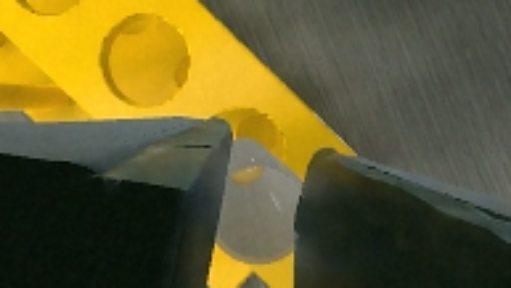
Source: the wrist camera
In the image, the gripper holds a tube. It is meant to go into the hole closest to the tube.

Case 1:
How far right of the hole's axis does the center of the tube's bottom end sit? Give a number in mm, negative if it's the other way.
0.9

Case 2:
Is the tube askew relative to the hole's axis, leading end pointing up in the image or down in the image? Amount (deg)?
Down, 1 deg

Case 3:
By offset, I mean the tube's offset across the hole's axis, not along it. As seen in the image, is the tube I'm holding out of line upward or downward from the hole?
downward

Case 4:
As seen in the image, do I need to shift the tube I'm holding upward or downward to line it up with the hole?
upward

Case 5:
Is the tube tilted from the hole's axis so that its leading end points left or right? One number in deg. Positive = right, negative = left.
-5

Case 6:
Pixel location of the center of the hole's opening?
[240, 152]

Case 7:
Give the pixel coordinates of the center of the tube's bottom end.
[243, 161]

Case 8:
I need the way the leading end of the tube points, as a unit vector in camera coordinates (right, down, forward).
[-0.04, -0.10, 0.99]

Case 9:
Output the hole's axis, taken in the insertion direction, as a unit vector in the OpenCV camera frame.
[0.06, -0.12, 0.99]

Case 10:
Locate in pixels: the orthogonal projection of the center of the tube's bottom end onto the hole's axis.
[239, 154]

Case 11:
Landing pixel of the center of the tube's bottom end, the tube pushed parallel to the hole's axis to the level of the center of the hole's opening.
[244, 160]

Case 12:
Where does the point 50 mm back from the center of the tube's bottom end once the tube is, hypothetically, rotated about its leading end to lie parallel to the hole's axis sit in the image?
[220, 193]
